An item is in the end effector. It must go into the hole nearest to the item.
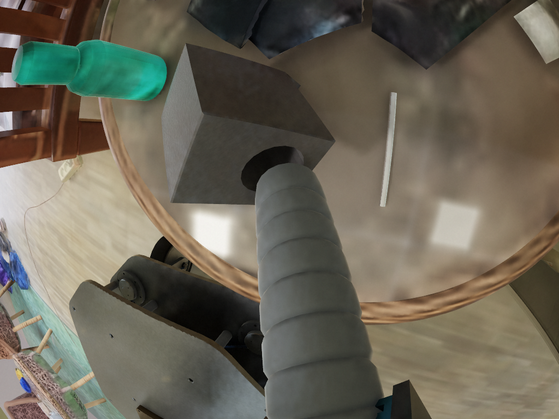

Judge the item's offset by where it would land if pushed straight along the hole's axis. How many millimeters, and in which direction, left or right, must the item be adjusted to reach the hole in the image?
2.1 mm, left

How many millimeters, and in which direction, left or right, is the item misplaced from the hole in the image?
2.1 mm, right

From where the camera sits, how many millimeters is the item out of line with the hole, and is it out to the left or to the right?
2.1 mm, to the right

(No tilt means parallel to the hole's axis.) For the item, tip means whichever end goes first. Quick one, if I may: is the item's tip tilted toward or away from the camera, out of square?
Away

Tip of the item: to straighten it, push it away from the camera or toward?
Toward

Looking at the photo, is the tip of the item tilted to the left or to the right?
To the right.

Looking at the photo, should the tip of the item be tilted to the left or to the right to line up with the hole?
To the left.

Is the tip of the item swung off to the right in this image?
Yes.
